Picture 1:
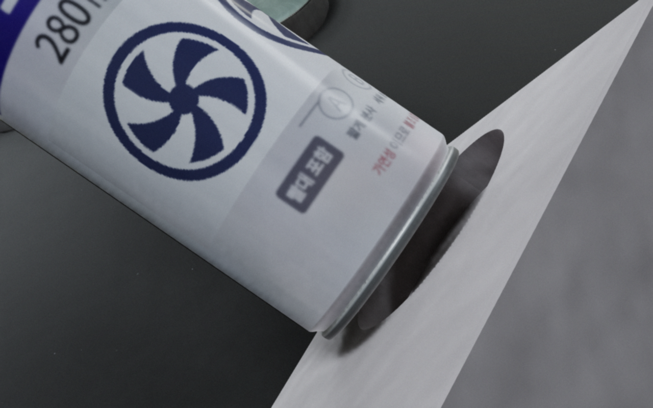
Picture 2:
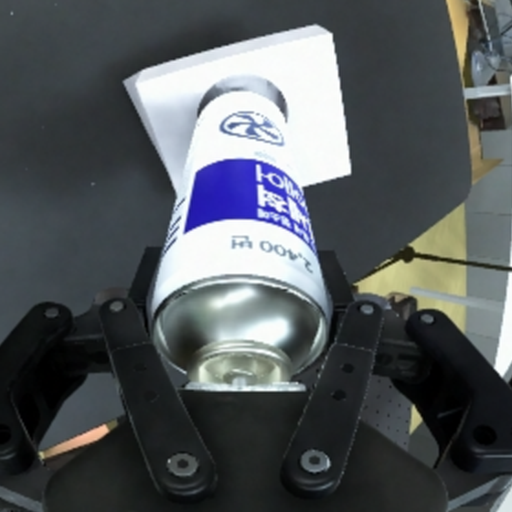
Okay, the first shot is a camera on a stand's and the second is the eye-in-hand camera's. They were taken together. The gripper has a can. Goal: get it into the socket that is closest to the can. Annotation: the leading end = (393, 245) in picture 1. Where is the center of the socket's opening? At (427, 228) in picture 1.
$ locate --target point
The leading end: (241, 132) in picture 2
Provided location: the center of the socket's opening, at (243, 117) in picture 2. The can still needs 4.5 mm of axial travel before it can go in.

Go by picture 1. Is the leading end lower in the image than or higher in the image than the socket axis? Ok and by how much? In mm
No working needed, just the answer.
lower, 8.6 mm

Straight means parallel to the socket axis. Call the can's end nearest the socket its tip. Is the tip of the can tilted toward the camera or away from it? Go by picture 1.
toward

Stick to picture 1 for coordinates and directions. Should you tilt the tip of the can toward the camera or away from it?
away

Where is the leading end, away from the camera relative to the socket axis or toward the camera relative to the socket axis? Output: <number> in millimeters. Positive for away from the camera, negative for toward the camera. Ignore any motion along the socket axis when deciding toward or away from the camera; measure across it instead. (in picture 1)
0.3

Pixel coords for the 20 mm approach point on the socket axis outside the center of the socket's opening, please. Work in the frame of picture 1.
(363, 183)

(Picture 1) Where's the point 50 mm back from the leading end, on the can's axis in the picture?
(232, 135)

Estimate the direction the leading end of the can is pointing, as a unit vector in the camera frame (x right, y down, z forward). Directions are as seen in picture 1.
[0.83, 0.56, -0.01]

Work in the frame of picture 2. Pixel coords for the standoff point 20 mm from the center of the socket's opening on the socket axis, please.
(246, 129)

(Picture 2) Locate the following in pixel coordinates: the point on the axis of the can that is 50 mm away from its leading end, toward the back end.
(240, 167)

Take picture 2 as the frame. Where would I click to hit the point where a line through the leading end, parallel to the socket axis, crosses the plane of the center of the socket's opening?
(240, 129)

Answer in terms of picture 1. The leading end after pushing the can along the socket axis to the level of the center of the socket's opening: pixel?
(408, 255)

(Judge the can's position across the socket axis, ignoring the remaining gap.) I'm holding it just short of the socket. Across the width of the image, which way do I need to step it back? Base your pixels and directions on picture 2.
To the right.
